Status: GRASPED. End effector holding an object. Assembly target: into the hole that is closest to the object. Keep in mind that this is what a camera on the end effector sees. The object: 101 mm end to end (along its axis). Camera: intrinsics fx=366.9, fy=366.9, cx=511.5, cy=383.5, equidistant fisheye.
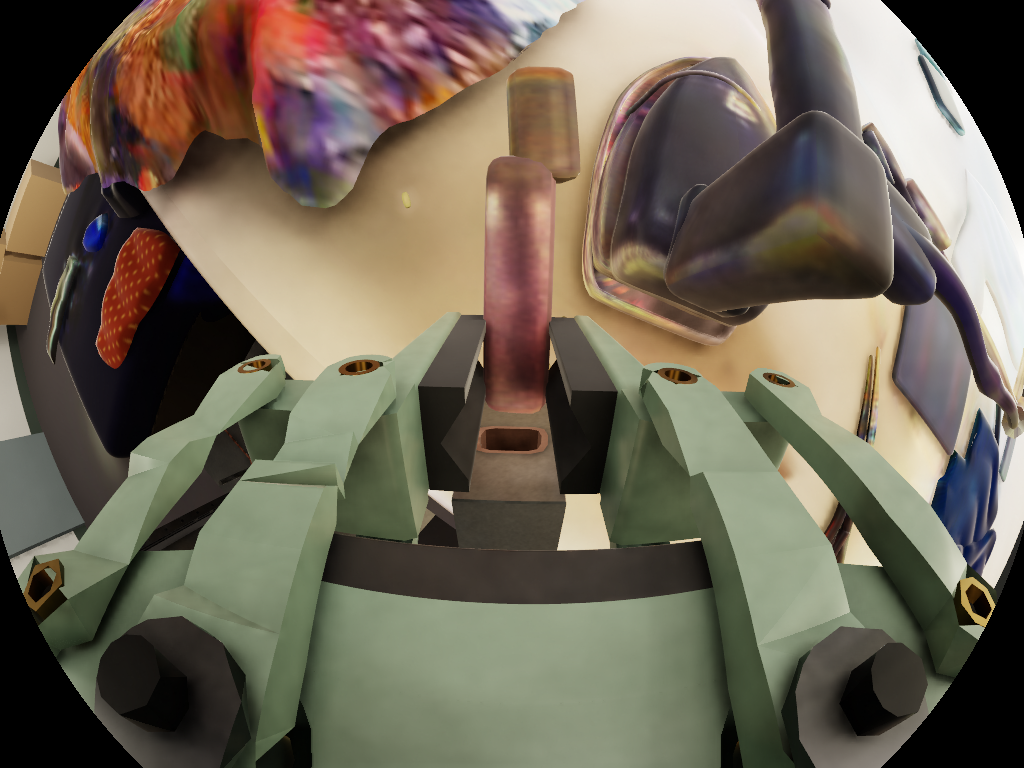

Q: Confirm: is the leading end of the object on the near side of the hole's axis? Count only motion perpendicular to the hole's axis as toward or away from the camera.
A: Yes
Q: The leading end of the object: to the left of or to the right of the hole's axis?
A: Right
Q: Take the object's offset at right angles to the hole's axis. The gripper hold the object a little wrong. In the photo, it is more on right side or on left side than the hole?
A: Right side
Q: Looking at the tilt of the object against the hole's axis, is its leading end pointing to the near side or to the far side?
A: Near side
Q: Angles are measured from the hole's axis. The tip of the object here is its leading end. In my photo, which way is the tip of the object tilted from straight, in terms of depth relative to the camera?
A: Toward the camera
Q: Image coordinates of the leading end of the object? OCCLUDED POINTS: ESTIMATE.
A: [516, 411]
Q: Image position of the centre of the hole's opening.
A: [510, 439]
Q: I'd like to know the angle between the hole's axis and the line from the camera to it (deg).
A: 49°
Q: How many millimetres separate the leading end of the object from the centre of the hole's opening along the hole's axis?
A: 19 mm
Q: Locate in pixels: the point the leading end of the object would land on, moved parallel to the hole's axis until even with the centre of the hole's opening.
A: [515, 458]
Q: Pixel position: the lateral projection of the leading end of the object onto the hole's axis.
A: [511, 393]
